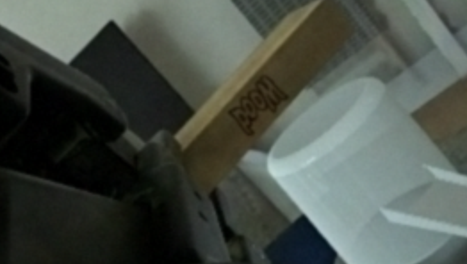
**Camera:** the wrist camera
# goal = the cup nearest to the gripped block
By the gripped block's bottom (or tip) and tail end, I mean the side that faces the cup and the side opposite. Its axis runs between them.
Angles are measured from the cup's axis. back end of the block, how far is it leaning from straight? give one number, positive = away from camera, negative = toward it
-4.6°
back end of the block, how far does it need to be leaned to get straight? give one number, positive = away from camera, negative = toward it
+4.6°
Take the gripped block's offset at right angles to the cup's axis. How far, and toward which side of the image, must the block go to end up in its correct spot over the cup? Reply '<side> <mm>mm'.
right 12.4mm
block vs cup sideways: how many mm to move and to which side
12.4 mm, right
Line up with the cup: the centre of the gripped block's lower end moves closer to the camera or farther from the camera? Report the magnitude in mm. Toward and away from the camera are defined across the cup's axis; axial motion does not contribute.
Hard to tell from this view: somewhere between 2.0 mm closer and 8.0 mm farther. A closer look or another angle would help.
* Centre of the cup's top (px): (316, 119)
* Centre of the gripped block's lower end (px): (262, 118)
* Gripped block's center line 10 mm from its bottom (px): (241, 94)
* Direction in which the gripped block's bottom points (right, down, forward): [0.68, 0.68, 0.28]
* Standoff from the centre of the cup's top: 12.3 mm
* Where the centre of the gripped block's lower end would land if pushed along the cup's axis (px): (286, 146)
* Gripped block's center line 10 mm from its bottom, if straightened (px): (241, 94)
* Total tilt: 4.6°
